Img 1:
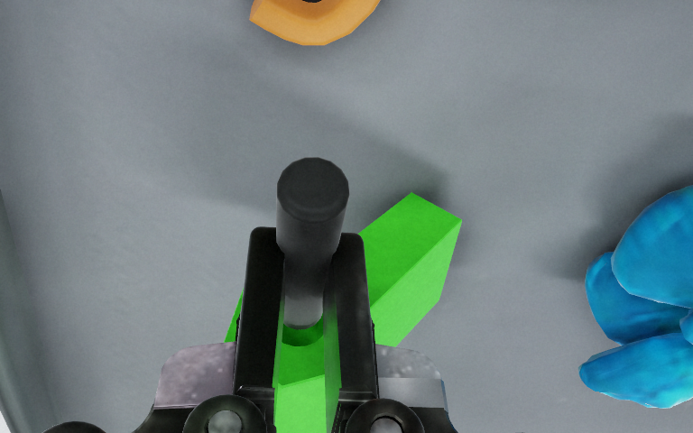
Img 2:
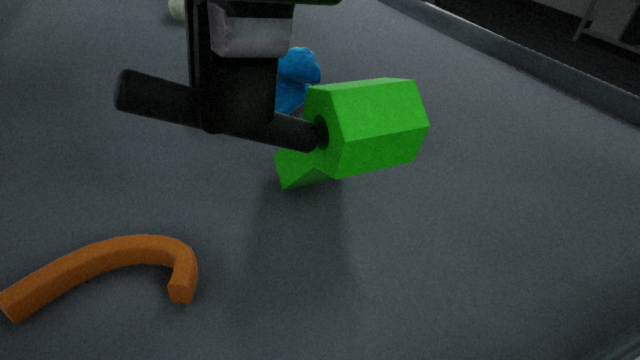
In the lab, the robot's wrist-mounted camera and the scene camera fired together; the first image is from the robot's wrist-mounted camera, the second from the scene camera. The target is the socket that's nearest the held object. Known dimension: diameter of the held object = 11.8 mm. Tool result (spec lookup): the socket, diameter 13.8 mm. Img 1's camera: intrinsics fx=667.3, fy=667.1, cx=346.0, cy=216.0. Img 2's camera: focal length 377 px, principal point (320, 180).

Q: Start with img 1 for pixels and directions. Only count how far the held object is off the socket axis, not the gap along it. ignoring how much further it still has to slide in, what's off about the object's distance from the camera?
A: it's too far
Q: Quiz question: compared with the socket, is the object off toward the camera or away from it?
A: Away from it
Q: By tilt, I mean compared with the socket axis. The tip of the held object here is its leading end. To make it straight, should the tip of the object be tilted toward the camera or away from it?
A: The tip should be tilted 25° toward the camera.
